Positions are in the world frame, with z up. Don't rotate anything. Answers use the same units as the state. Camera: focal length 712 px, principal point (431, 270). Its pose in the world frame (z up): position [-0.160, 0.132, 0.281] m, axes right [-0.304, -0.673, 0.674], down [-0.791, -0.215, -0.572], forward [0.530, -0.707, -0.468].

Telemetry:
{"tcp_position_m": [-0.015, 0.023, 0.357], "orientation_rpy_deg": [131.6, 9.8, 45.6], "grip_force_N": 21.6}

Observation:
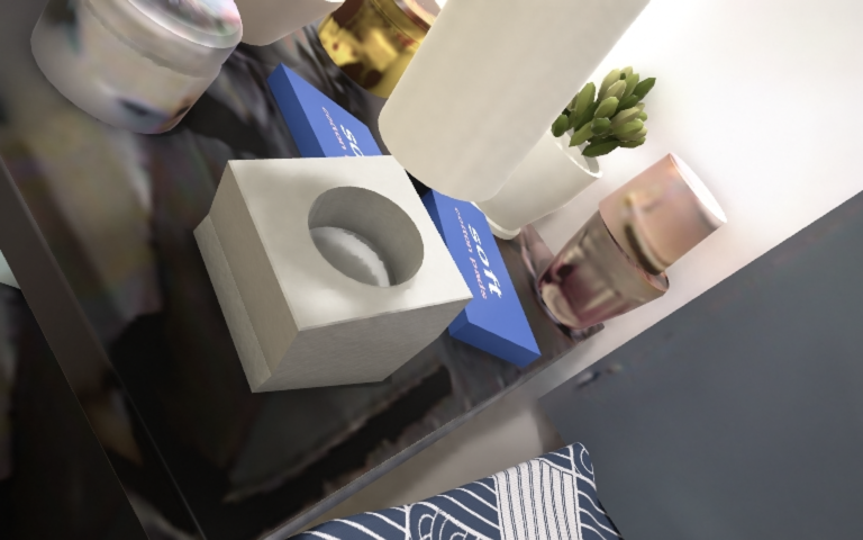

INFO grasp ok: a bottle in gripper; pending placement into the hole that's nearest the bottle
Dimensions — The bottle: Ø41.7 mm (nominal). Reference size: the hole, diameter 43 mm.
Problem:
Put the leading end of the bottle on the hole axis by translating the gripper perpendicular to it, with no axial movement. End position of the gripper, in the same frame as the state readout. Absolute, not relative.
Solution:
[-0.010, 0.026, 0.356]

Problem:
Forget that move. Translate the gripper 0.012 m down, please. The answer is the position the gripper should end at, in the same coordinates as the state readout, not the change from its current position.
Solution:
[-0.015, 0.023, 0.345]
